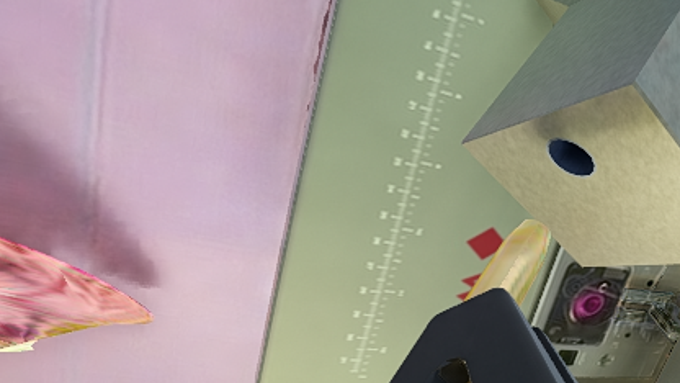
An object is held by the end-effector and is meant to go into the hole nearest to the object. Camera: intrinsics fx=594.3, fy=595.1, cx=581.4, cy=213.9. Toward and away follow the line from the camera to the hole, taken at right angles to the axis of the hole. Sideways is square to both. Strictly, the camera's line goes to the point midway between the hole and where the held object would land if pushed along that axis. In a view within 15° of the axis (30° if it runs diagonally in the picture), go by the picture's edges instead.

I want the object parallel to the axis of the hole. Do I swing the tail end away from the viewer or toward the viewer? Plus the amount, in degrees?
3.4 deg away
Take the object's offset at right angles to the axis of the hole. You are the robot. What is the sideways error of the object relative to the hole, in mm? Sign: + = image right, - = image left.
+2.0 mm
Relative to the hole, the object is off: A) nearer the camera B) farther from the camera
B
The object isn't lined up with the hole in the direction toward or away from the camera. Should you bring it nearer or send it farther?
Nearer
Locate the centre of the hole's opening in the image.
[571, 158]
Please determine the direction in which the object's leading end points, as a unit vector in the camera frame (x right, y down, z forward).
[0.42, -0.74, 0.53]
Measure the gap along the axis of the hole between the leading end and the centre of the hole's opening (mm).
14.6
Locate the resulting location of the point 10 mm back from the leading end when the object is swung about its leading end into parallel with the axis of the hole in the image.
[513, 266]
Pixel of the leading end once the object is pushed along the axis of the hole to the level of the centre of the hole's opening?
[573, 173]
